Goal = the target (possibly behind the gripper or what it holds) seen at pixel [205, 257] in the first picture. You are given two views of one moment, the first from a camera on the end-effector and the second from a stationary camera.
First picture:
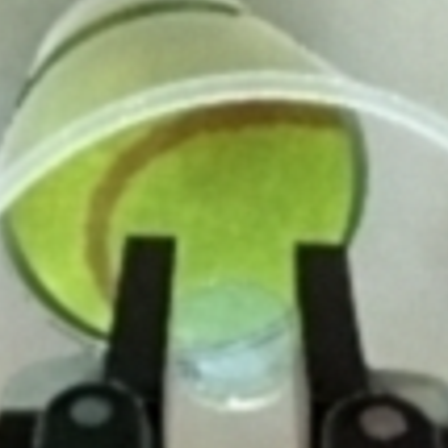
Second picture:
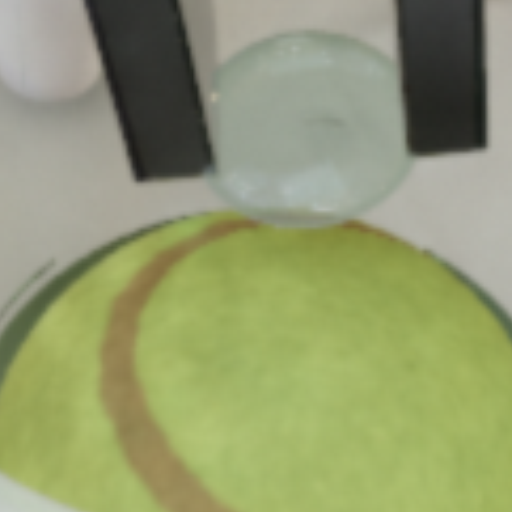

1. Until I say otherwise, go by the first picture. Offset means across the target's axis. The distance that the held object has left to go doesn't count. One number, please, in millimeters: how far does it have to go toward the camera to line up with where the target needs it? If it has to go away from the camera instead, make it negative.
-3.5 mm
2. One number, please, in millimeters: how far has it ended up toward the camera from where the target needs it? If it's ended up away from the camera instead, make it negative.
+3.5 mm
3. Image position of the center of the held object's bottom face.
[231, 332]
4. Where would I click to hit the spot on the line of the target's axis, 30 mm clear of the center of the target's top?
[238, 367]
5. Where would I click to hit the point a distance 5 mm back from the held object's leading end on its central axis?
[231, 353]
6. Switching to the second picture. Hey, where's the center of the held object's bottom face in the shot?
[310, 147]
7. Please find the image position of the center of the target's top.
[294, 335]
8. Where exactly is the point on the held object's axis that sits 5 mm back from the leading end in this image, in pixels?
[305, 113]
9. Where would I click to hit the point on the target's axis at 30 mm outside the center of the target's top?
[320, 153]
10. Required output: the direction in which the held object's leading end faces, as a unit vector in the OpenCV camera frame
[-0.05, 0.54, 0.84]
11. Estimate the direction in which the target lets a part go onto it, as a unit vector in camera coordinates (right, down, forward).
[-0.22, 0.57, 0.79]
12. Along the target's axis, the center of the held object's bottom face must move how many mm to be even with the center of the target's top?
26.5 mm
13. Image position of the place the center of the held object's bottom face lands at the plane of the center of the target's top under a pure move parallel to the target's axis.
[288, 306]
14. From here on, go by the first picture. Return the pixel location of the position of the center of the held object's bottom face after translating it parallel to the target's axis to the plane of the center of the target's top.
[202, 238]
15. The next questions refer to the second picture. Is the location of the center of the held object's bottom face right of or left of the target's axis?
left
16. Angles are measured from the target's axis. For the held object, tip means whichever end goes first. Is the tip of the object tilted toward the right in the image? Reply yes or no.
yes
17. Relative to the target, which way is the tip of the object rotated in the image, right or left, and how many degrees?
Right, 10 degrees
